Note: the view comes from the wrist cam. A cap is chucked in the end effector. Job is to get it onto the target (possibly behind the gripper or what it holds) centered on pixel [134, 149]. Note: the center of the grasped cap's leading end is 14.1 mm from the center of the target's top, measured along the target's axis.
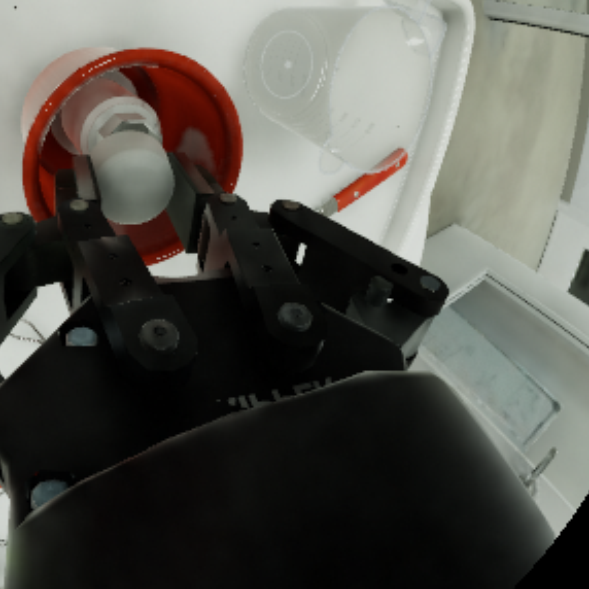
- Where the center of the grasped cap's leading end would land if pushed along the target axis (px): (116,158)
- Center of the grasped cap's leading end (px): (126,170)
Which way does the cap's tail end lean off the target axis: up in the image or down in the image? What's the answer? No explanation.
Down
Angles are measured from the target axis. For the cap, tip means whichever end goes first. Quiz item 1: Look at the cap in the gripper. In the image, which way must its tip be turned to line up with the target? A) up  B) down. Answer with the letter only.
B
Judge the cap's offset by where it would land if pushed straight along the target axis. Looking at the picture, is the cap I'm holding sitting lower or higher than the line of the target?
lower
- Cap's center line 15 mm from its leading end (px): (134,190)
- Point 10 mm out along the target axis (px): (142,157)
